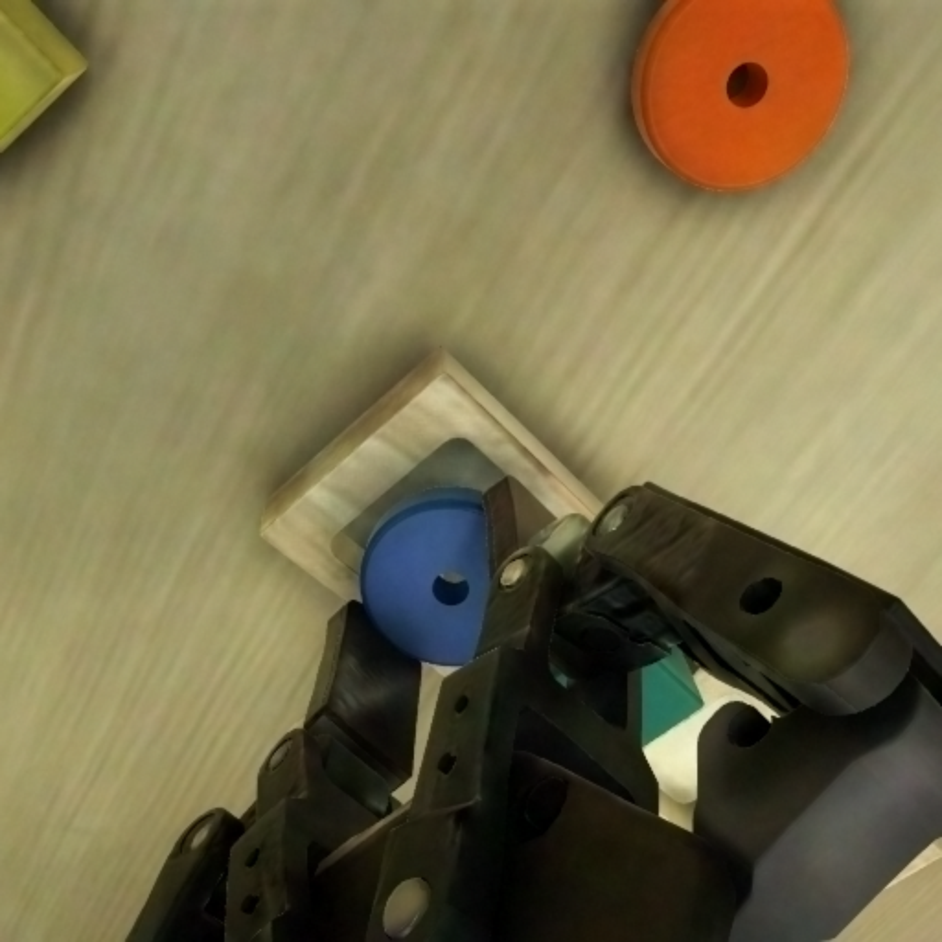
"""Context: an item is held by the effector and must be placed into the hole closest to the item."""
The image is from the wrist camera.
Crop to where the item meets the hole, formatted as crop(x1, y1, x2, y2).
crop(240, 290, 730, 780)
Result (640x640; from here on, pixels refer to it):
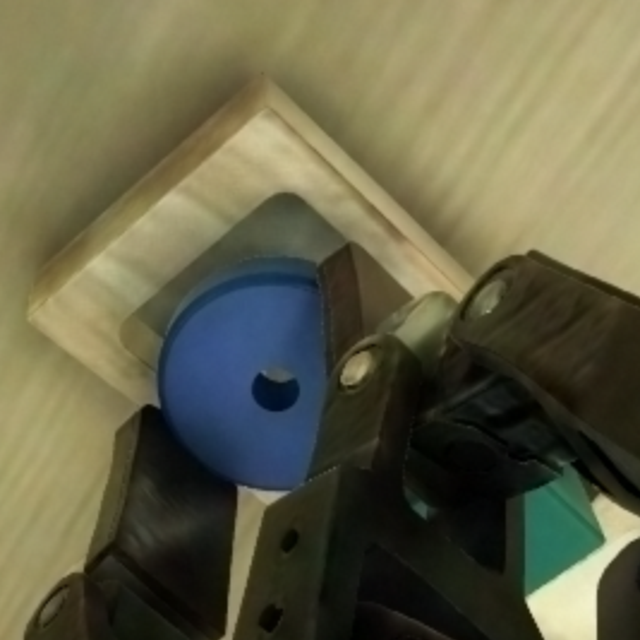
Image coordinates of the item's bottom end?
(280, 360)
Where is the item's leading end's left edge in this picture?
(166, 369)
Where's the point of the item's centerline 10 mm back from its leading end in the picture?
(275, 389)
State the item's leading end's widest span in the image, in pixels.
231 px
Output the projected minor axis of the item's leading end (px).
208 px
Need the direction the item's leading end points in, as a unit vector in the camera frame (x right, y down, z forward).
[0.06, -0.34, 0.94]
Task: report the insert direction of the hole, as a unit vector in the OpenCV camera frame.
[-0.09, -0.49, 0.87]
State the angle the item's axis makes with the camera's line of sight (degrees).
26 degrees
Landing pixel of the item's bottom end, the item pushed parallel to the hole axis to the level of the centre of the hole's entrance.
(277, 339)
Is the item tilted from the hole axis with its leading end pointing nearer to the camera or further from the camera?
further
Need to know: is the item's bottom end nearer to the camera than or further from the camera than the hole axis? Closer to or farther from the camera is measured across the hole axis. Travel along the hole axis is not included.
further
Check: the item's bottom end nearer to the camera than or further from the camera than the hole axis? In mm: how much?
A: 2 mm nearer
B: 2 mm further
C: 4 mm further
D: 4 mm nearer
B
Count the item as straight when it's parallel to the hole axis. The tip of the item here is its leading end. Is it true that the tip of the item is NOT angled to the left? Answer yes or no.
yes
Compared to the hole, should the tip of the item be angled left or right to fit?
Left.
